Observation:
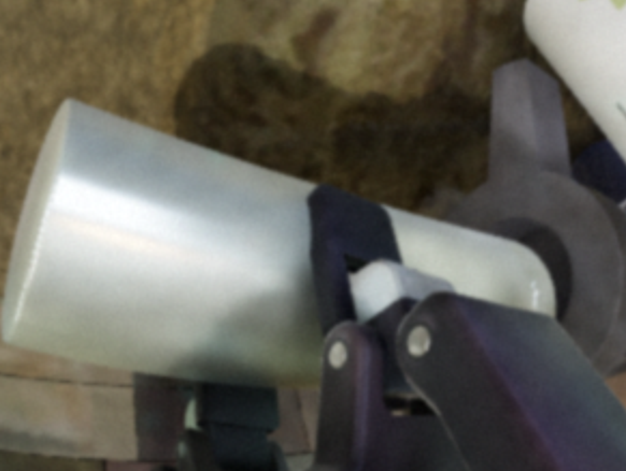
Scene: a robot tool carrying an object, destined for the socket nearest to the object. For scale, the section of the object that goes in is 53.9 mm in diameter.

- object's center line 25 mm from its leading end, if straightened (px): (447, 308)
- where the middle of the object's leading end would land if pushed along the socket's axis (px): (515, 314)
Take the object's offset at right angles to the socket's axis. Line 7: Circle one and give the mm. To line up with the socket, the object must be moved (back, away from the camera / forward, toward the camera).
Back, away from the camera, 4.6 mm
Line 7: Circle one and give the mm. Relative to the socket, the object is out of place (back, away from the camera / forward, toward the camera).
Forward, toward the camera, 4.6 mm
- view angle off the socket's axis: 34 deg
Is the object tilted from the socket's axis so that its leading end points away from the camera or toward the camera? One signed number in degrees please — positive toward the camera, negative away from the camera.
1
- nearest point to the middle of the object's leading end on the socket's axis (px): (486, 281)
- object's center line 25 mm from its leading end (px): (446, 308)
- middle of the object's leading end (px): (491, 312)
